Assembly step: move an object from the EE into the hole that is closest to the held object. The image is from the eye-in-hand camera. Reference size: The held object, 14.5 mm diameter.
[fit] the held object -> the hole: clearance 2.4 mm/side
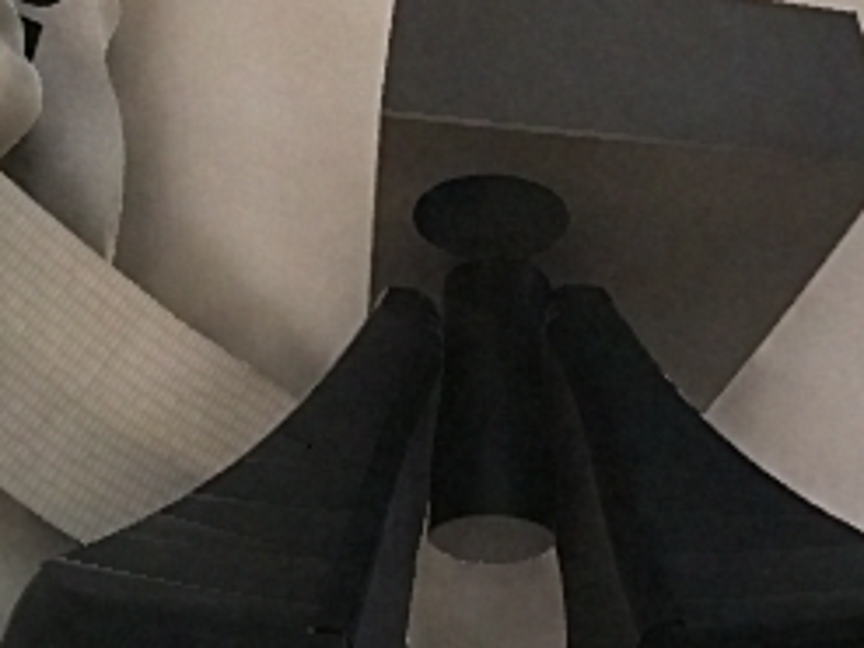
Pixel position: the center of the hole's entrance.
(491, 220)

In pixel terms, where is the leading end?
(496, 290)

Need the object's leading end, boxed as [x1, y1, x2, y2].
[441, 254, 551, 323]

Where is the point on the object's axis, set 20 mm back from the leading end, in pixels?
(494, 422)

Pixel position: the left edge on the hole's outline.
(412, 217)

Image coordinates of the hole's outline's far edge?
(490, 260)

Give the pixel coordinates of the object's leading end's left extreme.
(441, 288)

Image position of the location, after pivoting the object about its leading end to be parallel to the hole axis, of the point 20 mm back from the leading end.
(494, 433)

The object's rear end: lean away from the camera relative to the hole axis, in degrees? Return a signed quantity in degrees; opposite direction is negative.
-9

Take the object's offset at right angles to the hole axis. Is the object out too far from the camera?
Yes

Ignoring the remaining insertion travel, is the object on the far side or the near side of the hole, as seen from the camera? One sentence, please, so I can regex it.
It is on the far side.
